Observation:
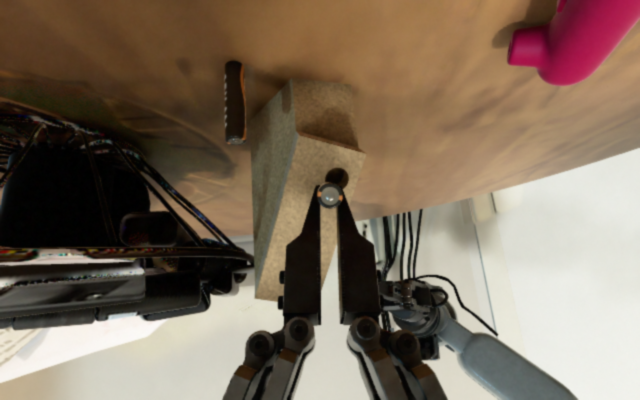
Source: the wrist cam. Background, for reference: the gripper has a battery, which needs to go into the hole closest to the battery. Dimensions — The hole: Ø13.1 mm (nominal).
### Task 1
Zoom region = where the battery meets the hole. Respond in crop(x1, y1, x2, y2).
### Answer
crop(280, 140, 380, 240)
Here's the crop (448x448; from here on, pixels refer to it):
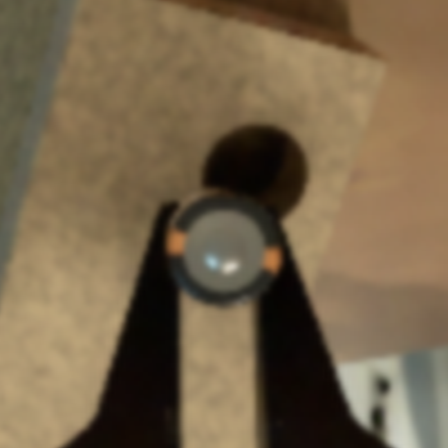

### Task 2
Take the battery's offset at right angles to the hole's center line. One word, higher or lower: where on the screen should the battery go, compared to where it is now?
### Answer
higher

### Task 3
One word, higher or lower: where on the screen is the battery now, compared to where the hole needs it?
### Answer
lower

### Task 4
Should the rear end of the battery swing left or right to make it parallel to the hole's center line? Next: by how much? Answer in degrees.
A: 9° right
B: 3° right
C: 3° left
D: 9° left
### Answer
A

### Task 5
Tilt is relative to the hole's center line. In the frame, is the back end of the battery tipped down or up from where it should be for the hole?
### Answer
up

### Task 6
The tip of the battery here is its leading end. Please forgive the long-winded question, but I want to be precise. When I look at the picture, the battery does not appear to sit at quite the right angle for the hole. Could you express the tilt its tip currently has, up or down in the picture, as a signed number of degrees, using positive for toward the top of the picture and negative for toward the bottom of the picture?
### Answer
-15°
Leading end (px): (209, 232)
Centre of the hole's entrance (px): (255, 177)
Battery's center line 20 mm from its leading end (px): (215, 239)
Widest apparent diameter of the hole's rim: 109 px
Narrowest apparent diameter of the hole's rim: 101 px
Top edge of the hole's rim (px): (256, 123)
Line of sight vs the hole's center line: 20°
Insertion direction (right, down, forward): [-0.17, -0.32, 0.93]
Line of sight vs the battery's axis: 3°
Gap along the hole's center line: 2.9 mm
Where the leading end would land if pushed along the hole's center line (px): (204, 225)
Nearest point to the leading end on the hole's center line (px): (260, 183)
